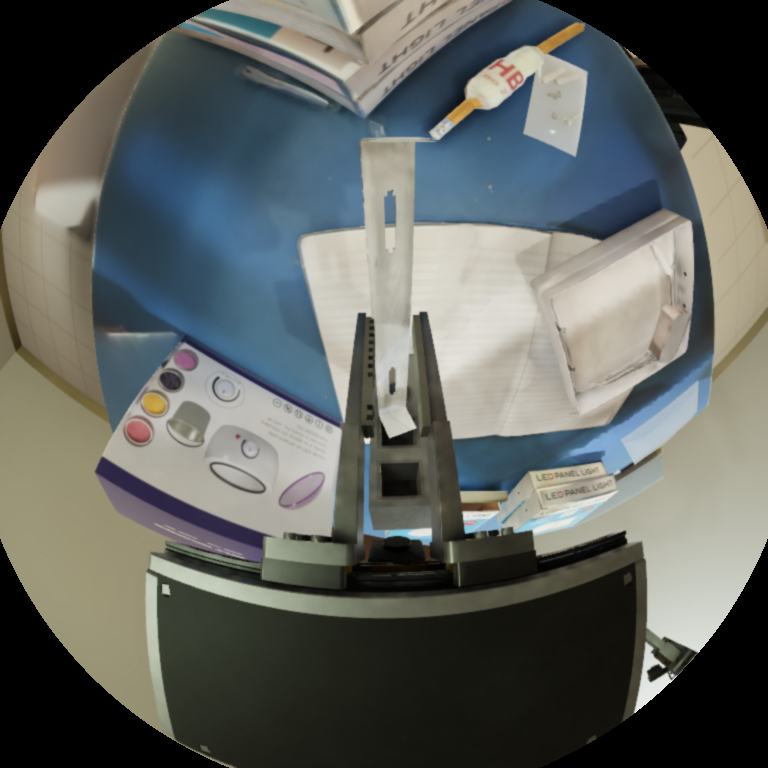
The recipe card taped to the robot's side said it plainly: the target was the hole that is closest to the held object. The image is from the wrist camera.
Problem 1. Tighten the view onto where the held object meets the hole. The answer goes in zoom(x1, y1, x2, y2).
zoom(300, 330, 460, 490)
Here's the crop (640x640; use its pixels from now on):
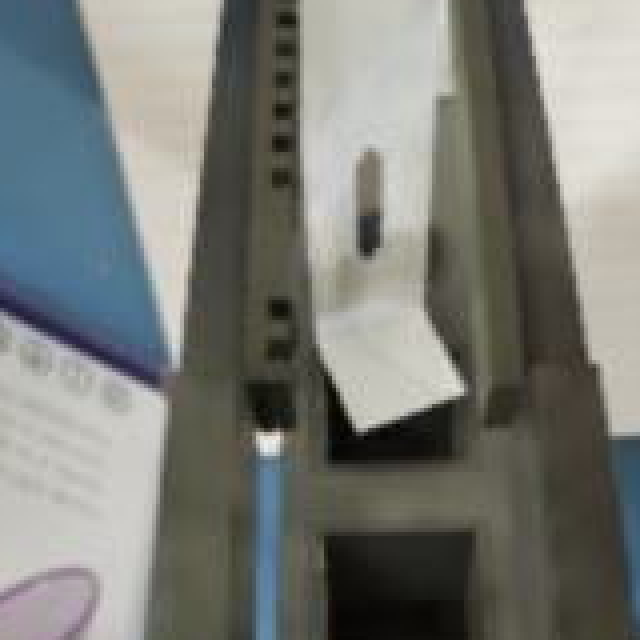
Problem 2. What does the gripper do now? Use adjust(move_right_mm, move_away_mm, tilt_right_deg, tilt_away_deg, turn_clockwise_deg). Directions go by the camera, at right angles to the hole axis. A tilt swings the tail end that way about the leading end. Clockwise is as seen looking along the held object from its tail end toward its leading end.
adjust(0.4, -2.7, 0, 8, 21)
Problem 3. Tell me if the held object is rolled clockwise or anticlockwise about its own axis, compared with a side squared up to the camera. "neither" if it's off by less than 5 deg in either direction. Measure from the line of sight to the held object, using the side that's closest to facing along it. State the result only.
anticlockwise
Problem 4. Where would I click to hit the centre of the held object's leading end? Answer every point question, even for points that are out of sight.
(390, 368)
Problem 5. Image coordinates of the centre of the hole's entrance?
(392, 406)
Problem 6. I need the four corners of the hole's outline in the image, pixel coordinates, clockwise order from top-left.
(322, 355), (458, 352), (468, 459), (322, 463)
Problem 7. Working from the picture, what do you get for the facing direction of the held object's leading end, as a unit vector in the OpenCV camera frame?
[0.03, 0.62, 0.78]
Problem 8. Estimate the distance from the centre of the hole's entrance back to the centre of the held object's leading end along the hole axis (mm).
7
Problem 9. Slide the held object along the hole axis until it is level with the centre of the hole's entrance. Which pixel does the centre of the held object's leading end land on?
(390, 393)
